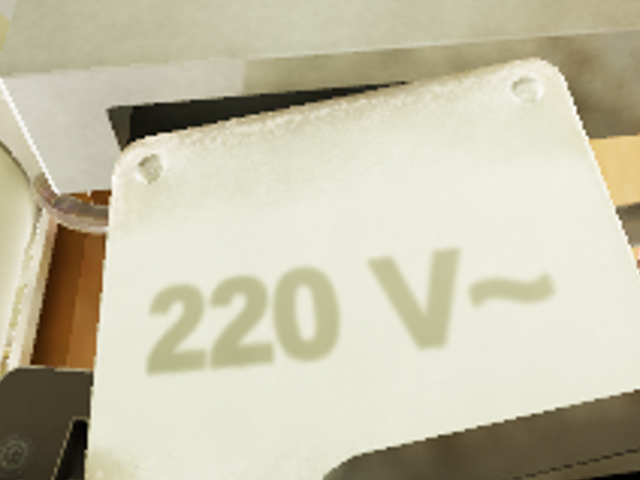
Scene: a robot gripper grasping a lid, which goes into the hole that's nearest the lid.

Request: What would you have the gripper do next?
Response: Tilt the lid's back end 4 deg towards the camera, pivoting on its leading end. Twist it 11 deg clockwise, as seen from its back end. Shift the lid 1.6 mm away from the camera. Then slide it straight in.
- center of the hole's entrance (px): (343, 116)
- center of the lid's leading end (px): (341, 117)
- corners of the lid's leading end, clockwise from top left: (123, 139), (544, 51), (541, 98), (155, 178)
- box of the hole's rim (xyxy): [104, 68, 562, 165]
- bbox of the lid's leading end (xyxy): [123, 51, 544, 178]
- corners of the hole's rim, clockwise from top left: (104, 107), (562, 68), (542, 124), (125, 165)
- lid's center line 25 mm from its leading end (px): (359, 246)
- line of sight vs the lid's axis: 58 deg
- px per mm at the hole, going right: 5.3
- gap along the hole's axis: 1.4 mm
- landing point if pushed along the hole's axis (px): (340, 111)
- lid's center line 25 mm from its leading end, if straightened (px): (358, 241)
